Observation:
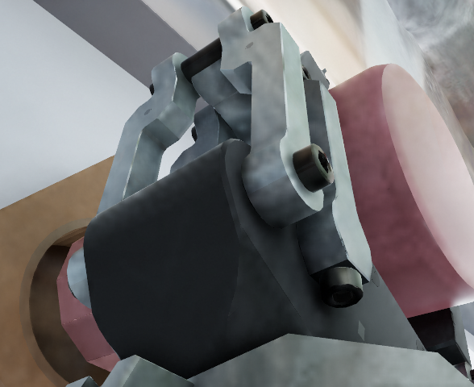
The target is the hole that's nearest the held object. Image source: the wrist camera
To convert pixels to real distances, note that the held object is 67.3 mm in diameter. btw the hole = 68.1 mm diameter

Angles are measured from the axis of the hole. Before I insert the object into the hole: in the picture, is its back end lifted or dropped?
Lifted
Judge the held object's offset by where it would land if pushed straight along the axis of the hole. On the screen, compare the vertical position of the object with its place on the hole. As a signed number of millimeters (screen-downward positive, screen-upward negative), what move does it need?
+1.0 mm
